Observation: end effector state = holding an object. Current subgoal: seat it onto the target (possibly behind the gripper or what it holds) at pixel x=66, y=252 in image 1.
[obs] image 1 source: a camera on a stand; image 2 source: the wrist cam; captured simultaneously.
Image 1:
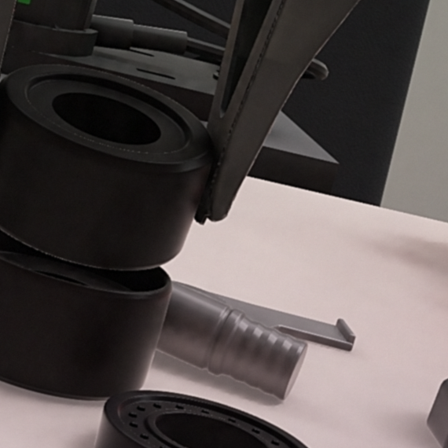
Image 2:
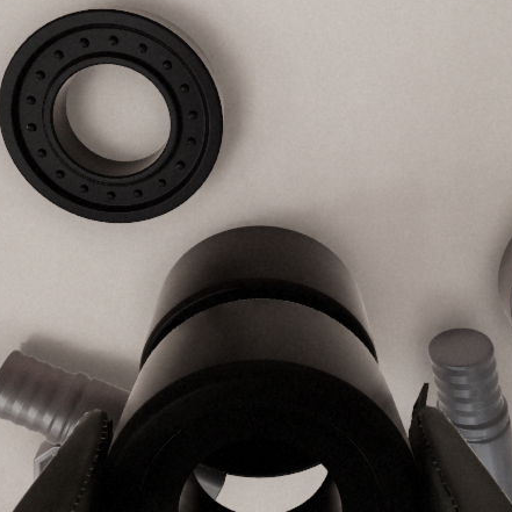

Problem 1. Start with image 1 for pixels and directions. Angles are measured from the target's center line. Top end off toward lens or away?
toward

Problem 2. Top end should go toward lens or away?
away

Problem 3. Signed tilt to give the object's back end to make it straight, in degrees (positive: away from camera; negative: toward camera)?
+10.9°

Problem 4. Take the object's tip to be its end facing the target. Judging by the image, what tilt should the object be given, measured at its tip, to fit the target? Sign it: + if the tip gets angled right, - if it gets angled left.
2.0°

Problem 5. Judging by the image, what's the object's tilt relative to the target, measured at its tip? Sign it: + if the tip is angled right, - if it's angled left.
-2.0°
